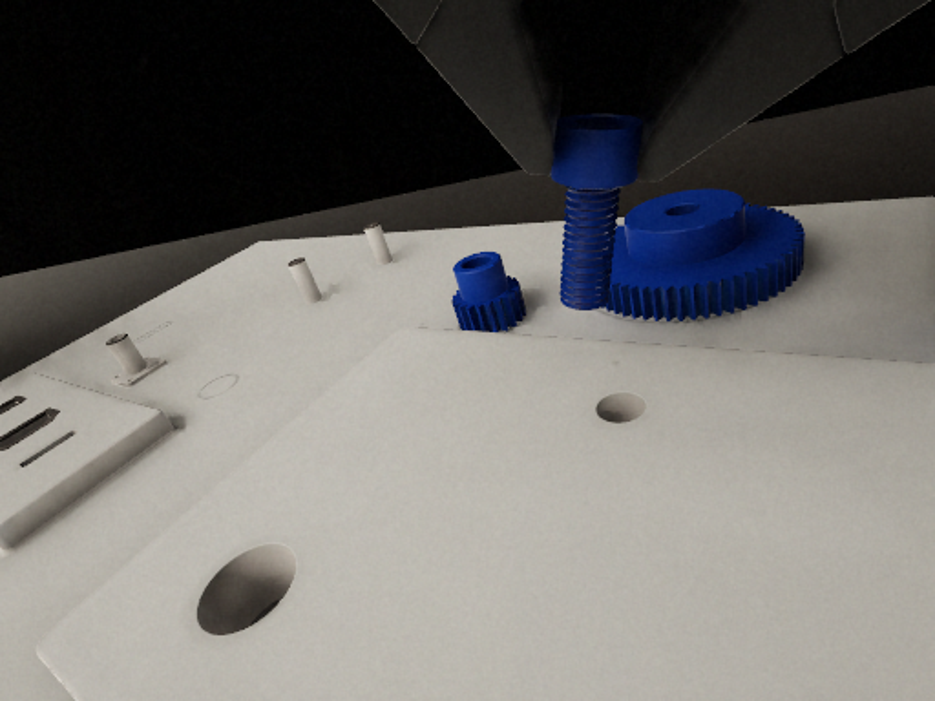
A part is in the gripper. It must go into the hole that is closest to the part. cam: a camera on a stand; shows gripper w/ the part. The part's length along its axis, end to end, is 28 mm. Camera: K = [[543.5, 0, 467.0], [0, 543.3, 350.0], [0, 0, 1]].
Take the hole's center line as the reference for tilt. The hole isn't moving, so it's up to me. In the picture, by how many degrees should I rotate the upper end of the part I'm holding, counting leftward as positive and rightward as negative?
14°
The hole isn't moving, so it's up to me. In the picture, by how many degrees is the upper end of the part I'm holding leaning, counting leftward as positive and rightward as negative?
-14°
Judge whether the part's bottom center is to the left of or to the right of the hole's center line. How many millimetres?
left, 3.0 mm
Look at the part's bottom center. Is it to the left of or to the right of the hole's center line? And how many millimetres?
left, 3.0 mm
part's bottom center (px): (583, 299)
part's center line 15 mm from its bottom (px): (590, 212)
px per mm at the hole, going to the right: 5.4
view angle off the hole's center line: 52 degrees
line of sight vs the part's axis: 63 degrees
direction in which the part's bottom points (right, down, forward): [0.04, 0.85, 0.53]
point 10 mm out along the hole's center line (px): (613, 363)
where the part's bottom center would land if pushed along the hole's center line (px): (604, 408)
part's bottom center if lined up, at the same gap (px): (601, 295)
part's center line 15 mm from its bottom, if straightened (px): (567, 215)
